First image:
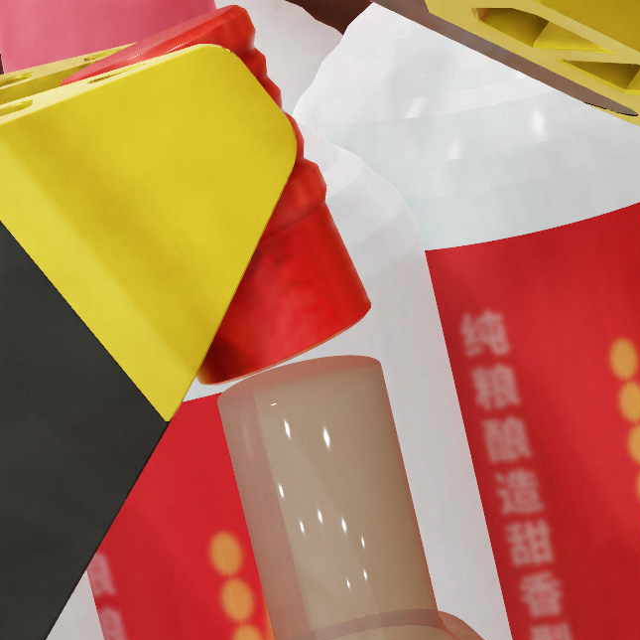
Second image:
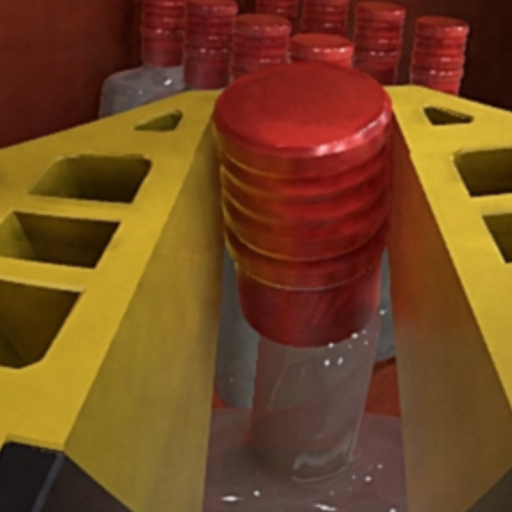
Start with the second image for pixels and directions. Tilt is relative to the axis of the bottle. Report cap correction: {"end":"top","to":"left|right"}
{"end":"top","to":"right"}

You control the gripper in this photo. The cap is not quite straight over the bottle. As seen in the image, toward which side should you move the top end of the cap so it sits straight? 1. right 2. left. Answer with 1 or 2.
1

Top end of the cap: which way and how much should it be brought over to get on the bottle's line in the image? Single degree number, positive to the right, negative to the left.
6°

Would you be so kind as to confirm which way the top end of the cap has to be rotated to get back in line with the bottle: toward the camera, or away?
Away

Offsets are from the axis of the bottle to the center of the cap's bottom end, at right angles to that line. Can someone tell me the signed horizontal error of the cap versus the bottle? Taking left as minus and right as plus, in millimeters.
-2.2 mm

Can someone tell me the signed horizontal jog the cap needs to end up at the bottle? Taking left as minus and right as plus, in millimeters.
+2.2 mm

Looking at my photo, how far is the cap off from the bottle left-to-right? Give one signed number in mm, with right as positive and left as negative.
-2.2 mm
